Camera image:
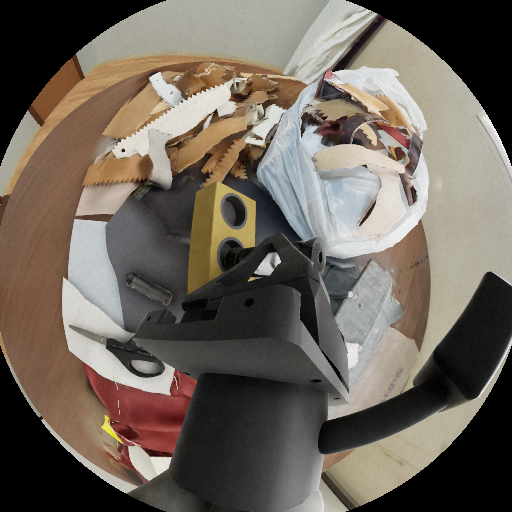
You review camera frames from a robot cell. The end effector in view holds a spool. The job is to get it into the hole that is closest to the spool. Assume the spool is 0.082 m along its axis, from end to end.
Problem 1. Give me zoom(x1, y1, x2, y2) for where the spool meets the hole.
zoom(190, 180, 380, 370)
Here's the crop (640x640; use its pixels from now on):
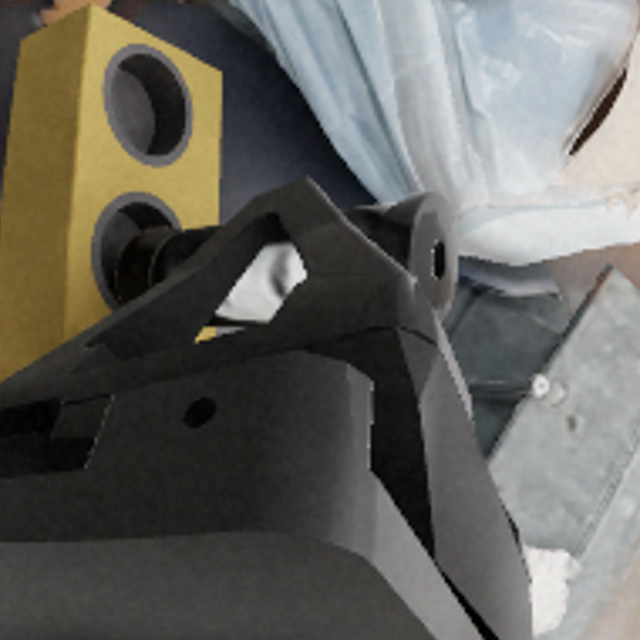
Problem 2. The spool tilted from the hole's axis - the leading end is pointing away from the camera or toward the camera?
Away
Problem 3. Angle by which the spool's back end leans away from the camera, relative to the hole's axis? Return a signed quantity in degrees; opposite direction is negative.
-4.2
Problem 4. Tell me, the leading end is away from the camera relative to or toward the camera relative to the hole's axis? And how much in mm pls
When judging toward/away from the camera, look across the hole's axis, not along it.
Toward, 0.4 mm
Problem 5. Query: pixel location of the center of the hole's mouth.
[143, 257]
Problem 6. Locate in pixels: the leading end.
[154, 280]
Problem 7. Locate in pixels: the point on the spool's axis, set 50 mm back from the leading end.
[306, 270]
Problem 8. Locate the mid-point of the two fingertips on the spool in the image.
[314, 244]
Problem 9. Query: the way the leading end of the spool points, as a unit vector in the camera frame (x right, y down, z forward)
[-0.74, 0.07, 0.67]
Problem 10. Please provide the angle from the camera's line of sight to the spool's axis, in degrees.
41.9°
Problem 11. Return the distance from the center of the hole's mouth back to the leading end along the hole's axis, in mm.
3.7 mm
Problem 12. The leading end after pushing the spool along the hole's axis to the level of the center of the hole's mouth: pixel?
[144, 280]
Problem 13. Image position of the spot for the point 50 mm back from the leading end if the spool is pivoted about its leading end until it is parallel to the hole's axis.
[314, 269]
